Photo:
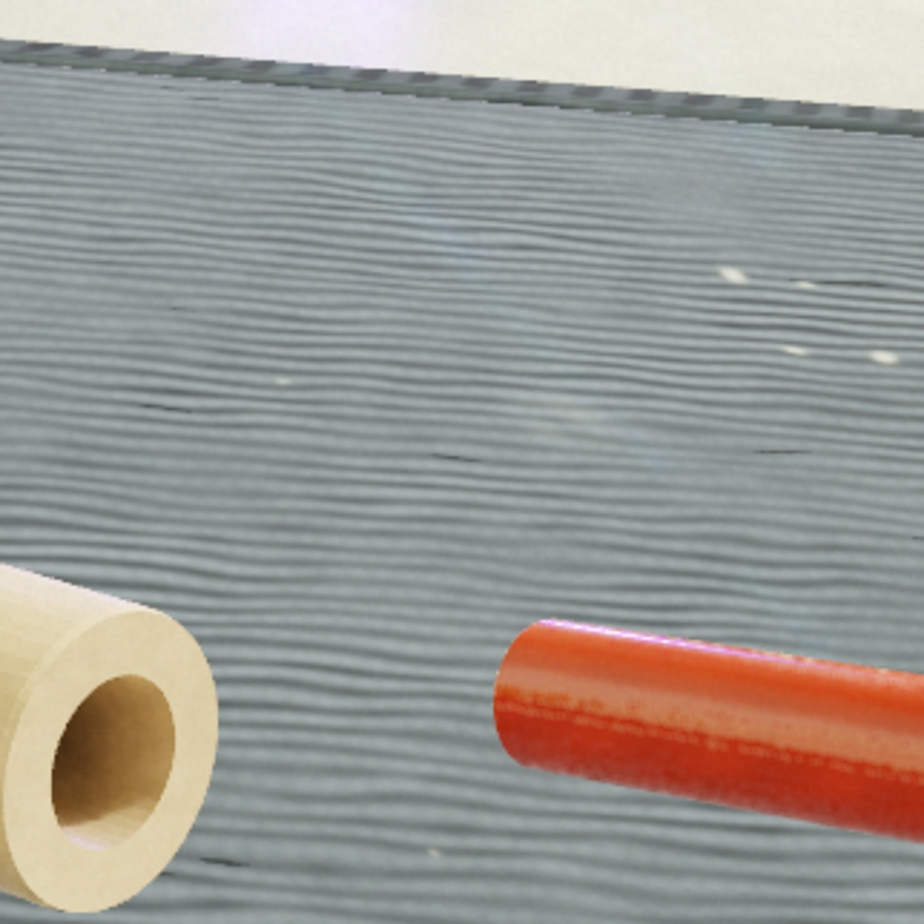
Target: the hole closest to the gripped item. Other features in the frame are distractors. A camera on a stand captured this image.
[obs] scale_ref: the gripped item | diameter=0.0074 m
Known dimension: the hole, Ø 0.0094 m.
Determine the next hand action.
Tilt the gripped item's rear end 5° down in the image and 7° away from the camera, pivoting on its leading end. Move the gripped item 9.7 mm down in the image and 3.4 mm towards the camera. Then guide it straight in.
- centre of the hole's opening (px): (114,762)
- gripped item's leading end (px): (542,694)
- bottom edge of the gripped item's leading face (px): (524,767)
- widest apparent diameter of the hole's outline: 181 px
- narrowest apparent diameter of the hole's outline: 116 px
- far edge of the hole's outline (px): (169,777)
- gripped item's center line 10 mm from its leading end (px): (703,721)
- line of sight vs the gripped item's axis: 50°
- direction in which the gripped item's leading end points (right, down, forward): [-0.71, -0.11, 0.70]
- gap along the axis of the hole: 21.8 mm
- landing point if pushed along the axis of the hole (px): (209,597)
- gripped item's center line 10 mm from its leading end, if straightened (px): (713,743)
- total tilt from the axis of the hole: 9°
